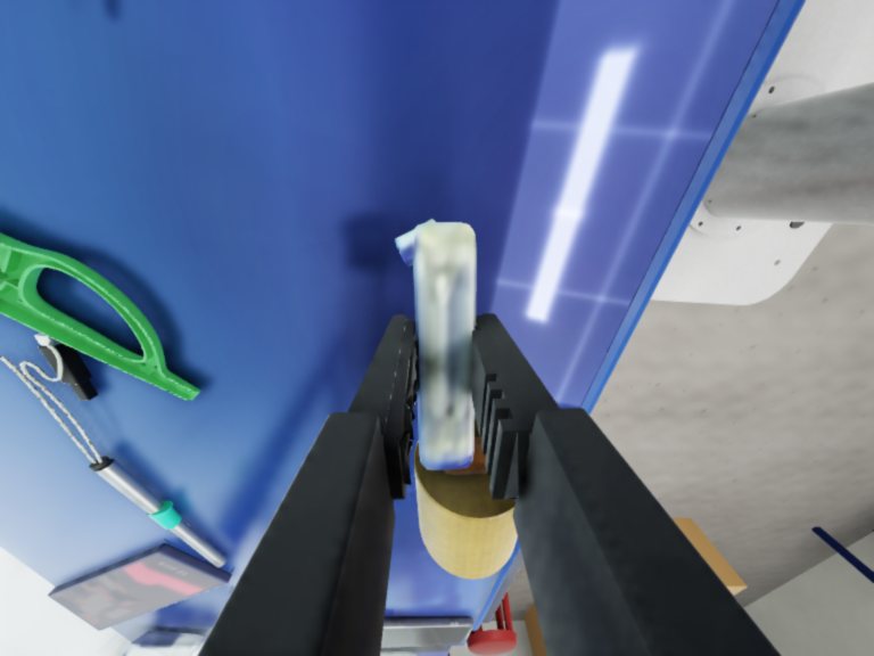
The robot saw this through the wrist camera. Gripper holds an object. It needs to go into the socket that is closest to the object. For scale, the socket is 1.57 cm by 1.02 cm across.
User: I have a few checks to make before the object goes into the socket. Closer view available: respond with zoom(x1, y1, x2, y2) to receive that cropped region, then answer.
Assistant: zoom(280, 280, 560, 560)
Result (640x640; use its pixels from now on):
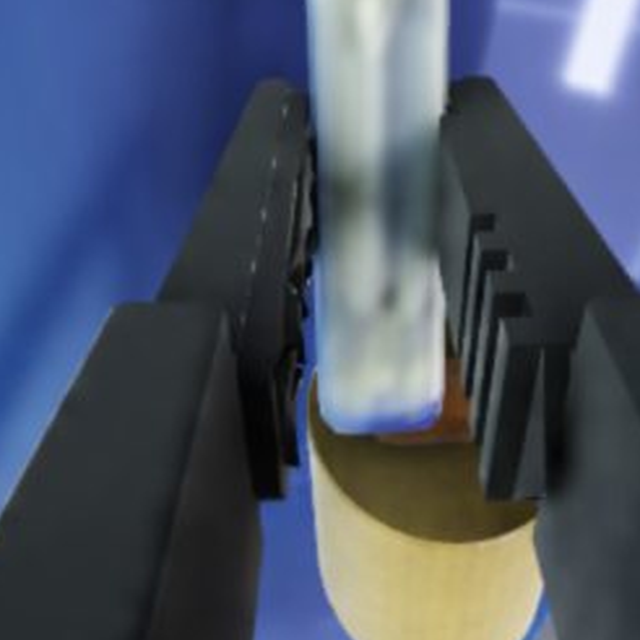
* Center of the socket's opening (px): [438, 397]
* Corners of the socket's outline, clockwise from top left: [372, 366], [489, 359], [512, 432], [379, 441]
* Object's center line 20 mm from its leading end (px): [377, 256]
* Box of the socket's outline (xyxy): [372, 359, 512, 441]
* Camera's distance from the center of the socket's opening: 8.2 cm
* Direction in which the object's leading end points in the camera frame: [0.02, 0.99, 0.16]
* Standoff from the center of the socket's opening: 1.1 mm
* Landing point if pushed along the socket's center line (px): [380, 421]
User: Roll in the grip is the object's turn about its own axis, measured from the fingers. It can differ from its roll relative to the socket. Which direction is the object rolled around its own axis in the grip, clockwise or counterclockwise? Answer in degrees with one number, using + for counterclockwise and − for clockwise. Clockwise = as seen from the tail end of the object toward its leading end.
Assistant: 2
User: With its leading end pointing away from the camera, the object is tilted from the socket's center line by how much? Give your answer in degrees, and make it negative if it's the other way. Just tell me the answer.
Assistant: -18
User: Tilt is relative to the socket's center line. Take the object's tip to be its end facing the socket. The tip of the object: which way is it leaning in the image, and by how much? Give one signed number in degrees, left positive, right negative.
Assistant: -3°
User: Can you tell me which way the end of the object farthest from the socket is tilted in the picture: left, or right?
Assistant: Left
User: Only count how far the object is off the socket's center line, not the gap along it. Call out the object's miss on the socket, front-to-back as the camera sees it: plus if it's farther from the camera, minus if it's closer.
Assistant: -3.9 mm
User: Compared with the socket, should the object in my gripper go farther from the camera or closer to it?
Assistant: It should go farther from the camera.
